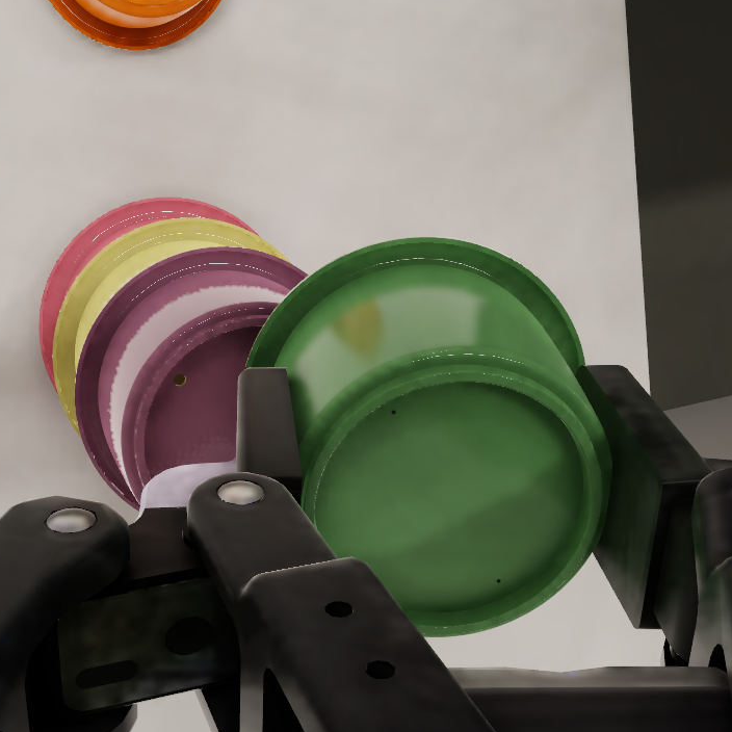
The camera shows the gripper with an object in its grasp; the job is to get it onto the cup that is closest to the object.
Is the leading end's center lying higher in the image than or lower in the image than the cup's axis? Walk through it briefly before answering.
Leading end at (410, 403), cup at (258, 440)
Gap along the axis ≈ 16.6 mm
Pushed straight on, it lands at (379, 381)
Its miss has a component of 53.9 px toward the top of the picture
Scale that way ≈ 5.61 px/mm
Offset = 53.9 / 5.61 = 9.6 mm
Final answer: Higher
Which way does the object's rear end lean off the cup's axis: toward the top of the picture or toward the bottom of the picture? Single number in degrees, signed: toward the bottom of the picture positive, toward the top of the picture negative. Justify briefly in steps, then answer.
Leading end at (410, 403)
30 mm back along its center line: (443, 487)
If it were straight, that would be at (483, 452)
The difference has a component of 34.9 px toward the bottom of the picture
At about 7.05 px/mm, that's 34.9 / 7.05 = 5.0 mm
Its rear end leans asin(5.0 / 30) = 10° that way, so its leading end points toward the top of the picture
Final answer: 10
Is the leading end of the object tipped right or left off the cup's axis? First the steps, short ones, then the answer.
Leading end at (410, 403)
30 mm back along its center line: (443, 487)
If it were straight, that would be at (483, 452)
The difference has a component of 35.4 px left
At about 6.98 px/mm, that's 35.4 / 6.98 = 5.1 mm
Its rear end leans asin(5.1 / 30) = 10° that way, so its leading end points right
Final answer: Right
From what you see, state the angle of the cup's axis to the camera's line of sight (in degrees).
19°
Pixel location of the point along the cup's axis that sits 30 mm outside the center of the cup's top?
(299, 491)
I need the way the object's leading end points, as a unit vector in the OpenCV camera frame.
[0.00, -0.44, 0.90]
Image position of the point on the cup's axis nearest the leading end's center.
(279, 467)
